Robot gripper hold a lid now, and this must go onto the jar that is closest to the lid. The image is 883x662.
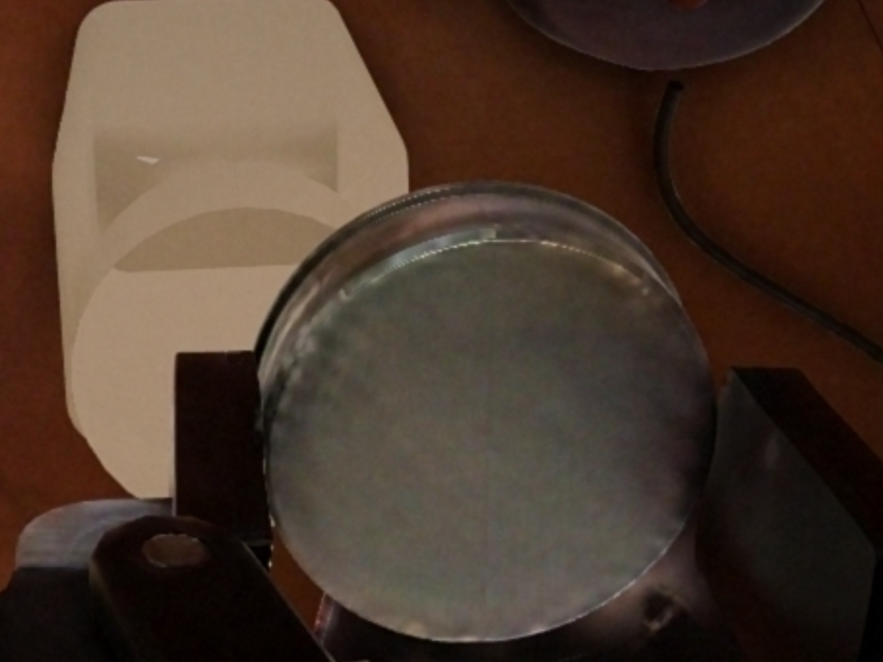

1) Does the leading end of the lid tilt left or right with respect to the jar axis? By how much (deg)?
0°

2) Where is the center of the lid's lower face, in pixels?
(467, 395)

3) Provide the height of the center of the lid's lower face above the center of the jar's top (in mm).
19

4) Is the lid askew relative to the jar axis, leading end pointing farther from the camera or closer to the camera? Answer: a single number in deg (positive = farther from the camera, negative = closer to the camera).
-1

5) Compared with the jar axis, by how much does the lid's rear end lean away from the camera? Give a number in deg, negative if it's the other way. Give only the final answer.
1

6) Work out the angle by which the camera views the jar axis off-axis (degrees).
25

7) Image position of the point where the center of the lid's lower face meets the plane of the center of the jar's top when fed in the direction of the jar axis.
(437, 321)

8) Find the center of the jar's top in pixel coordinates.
(244, 374)
